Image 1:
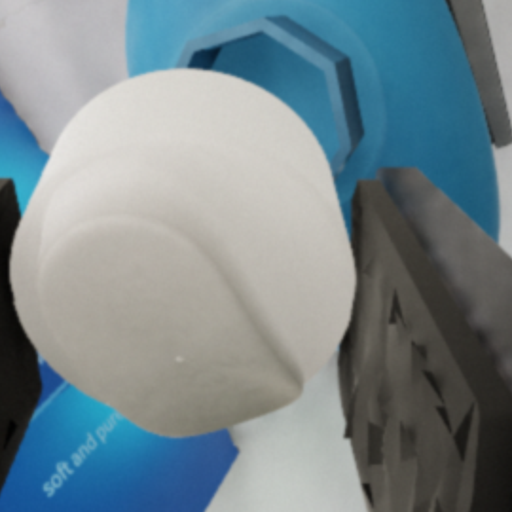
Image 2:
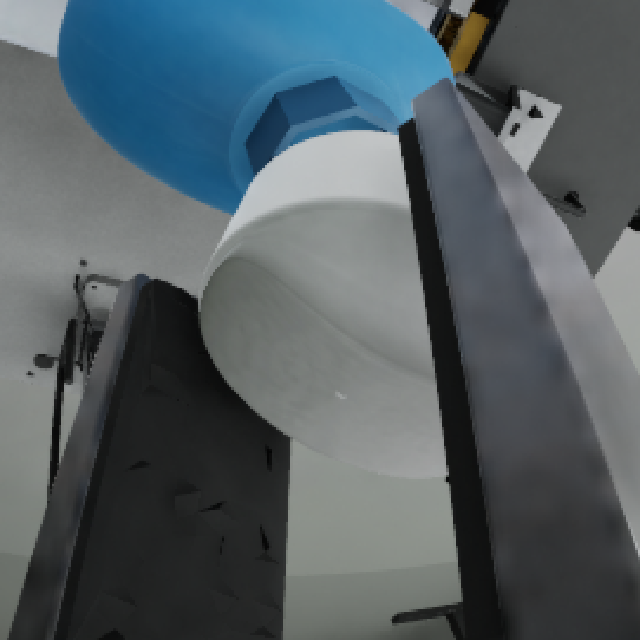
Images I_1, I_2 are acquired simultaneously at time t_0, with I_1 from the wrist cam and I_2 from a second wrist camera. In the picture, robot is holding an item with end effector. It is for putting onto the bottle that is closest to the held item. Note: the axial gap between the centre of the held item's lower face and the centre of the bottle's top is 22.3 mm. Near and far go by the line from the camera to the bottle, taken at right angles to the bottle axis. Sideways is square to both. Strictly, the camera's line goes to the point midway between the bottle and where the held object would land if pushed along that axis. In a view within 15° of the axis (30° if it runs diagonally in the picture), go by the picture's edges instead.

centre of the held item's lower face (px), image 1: [190, 216]
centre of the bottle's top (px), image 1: [249, 131]
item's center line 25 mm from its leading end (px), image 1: [178, 363]
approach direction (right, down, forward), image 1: [0.28, -0.43, 0.86]
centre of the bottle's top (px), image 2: [340, 183]
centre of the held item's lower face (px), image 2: [363, 246]
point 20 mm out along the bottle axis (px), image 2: [381, 261]
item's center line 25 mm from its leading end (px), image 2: [340, 401]
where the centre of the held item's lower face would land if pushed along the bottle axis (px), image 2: [319, 159]
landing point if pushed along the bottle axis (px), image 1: [244, 177]

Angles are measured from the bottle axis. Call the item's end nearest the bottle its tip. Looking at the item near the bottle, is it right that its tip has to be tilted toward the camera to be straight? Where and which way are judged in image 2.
Yes

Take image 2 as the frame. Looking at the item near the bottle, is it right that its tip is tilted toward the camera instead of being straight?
No

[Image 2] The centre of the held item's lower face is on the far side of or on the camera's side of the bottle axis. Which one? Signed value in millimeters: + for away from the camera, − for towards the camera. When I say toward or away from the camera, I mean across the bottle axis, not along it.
-5.8

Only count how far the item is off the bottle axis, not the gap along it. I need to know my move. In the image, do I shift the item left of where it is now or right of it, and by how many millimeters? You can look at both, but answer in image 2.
Right of it, 1.1 mm

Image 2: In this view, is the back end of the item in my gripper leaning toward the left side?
Yes
